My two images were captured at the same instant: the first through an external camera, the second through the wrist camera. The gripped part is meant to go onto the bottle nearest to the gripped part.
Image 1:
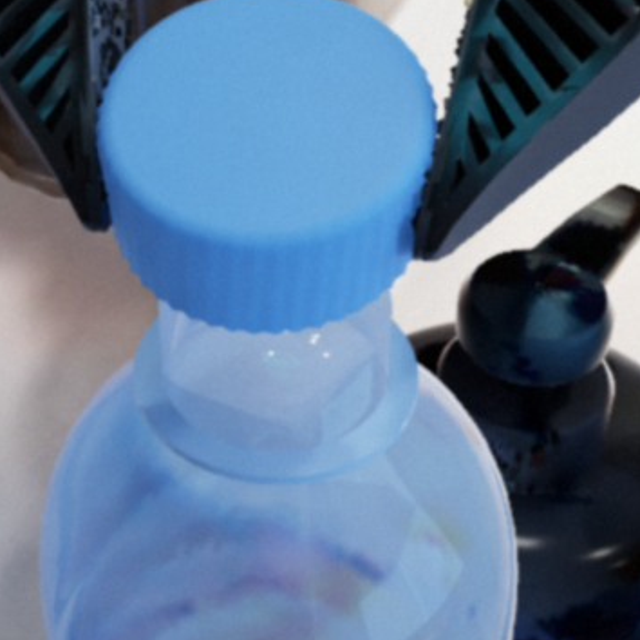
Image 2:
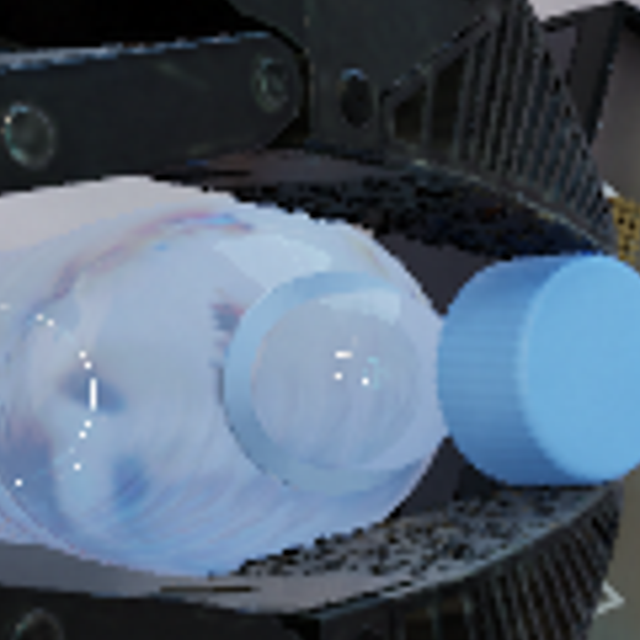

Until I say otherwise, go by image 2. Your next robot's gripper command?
Tilt the gripped part's rear end 15 degrees closer to the camera, pivoting on its leading end. Move the gripped part 8.8 mm closer to the camera. Then guide it straight on.
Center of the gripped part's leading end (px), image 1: (268, 199)
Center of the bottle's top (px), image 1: (274, 301)
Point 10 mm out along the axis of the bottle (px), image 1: (274, 231)
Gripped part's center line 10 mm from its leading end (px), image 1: (264, 133)
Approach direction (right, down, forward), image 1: [0.09, 0.76, 0.64]
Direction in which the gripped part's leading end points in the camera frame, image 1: [0.14, 0.58, 0.80]
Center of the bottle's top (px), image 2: (379, 380)
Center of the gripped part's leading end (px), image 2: (524, 371)
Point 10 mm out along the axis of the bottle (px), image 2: (416, 378)
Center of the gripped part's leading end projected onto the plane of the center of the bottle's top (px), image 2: (440, 375)
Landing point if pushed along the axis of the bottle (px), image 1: (268, 358)

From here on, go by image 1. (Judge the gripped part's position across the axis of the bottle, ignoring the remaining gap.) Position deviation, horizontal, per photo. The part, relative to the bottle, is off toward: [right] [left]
Left
